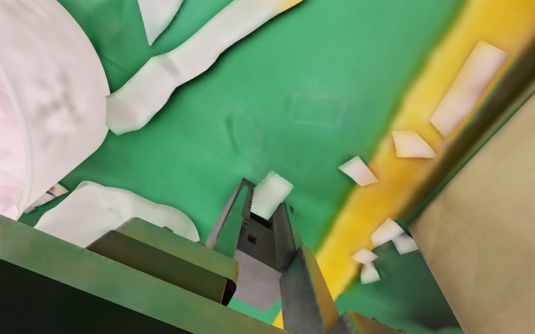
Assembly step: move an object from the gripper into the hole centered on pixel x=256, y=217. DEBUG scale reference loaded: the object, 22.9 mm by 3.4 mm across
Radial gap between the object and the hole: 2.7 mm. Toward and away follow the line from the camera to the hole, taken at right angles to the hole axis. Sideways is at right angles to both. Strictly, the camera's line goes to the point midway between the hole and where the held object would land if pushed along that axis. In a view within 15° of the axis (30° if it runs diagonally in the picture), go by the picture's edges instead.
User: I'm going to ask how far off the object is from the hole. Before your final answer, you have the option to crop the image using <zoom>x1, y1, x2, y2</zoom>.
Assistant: <zoom>200, 170, 310, 280</zoom>
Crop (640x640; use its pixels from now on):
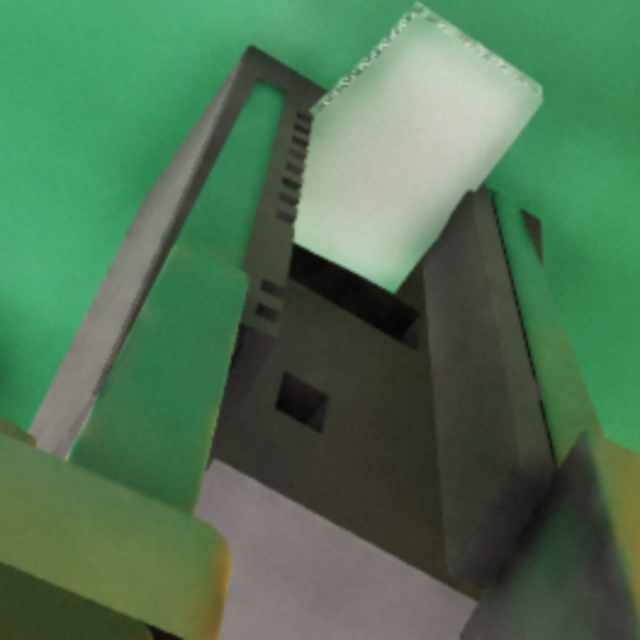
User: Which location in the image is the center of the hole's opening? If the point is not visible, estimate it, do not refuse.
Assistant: (329, 278)
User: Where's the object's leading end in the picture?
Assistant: (314, 244)
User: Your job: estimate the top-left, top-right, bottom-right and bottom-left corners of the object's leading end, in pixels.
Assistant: (235, 193), (393, 277), (392, 294), (232, 210)
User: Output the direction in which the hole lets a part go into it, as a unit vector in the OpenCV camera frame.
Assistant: [-0.54, 0.76, 0.37]
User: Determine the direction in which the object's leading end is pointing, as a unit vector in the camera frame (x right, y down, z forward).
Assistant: [-0.57, 0.71, 0.42]
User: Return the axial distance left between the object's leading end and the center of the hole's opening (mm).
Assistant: 9.5
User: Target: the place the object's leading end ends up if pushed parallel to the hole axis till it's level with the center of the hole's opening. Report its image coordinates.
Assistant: (275, 296)
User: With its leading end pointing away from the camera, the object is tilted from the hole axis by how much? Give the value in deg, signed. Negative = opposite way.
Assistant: 2.8
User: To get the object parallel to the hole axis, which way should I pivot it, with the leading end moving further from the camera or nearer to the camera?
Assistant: nearer
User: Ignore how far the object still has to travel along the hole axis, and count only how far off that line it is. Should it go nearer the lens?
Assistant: No
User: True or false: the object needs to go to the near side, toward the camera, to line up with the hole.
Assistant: False
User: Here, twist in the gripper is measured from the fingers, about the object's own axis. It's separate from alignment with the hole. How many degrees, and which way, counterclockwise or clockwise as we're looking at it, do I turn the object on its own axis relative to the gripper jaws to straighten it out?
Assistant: 6.5 degrees clockwise
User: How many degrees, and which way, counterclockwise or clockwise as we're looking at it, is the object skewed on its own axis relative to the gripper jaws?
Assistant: 6.5 degrees counterclockwise
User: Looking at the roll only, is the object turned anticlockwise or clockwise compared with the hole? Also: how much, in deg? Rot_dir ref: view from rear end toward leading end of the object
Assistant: 7.1 degrees anticlockwise
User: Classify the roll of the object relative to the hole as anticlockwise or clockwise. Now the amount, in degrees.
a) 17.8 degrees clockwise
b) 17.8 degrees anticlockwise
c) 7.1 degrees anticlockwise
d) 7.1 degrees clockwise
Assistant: c
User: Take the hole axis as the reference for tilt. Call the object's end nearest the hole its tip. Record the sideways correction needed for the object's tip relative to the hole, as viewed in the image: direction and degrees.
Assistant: Right, 3.3°
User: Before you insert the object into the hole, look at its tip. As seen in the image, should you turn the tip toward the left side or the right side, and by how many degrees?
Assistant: The right side, 3.3 degrees
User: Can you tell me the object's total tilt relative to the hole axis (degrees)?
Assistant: 4.3
